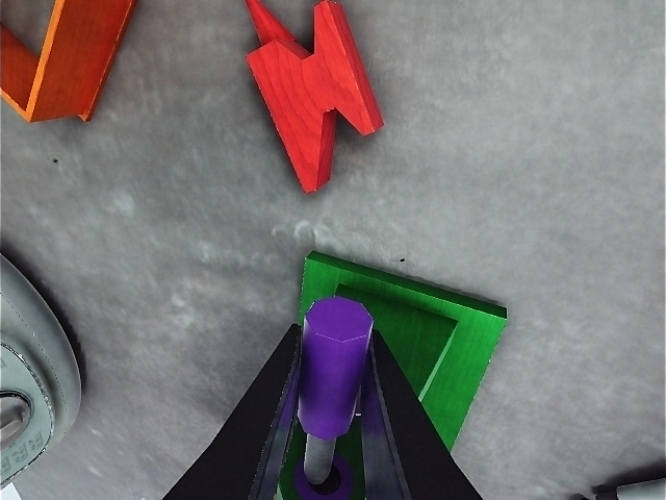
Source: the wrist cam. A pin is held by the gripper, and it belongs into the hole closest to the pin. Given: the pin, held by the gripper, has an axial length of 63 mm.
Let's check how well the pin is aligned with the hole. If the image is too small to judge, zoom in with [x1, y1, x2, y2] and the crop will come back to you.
[260, 370, 390, 500]
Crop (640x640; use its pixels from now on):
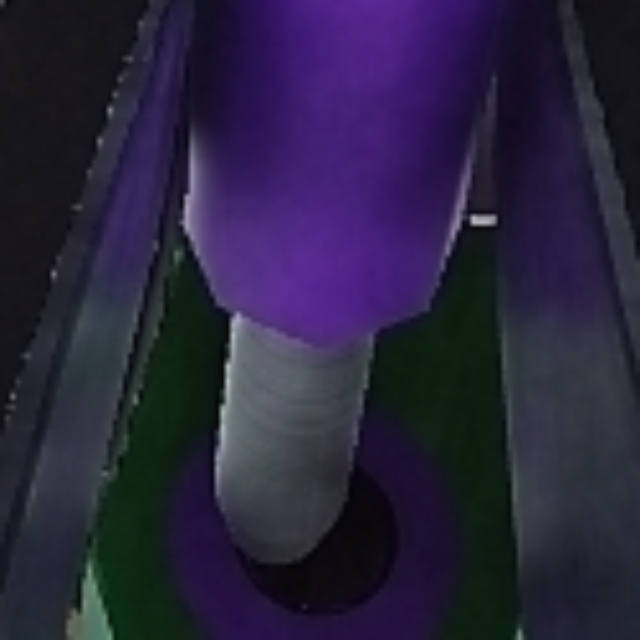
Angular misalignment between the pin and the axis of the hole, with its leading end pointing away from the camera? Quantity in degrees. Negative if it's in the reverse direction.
4
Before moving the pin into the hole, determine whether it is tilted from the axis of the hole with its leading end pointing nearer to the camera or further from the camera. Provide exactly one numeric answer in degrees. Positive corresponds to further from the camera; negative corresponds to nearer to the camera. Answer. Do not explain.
4
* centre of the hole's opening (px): (315, 532)
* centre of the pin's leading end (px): (275, 517)
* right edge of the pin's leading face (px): (329, 527)
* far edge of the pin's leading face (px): (284, 464)
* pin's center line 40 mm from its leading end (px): (340, 84)
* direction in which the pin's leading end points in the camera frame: [-0.10, 0.84, 0.53]
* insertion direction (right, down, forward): [-0.11, 0.88, 0.47]
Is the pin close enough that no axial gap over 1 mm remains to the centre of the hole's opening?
yes
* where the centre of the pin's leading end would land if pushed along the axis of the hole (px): (274, 525)
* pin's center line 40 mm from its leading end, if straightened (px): (347, 41)
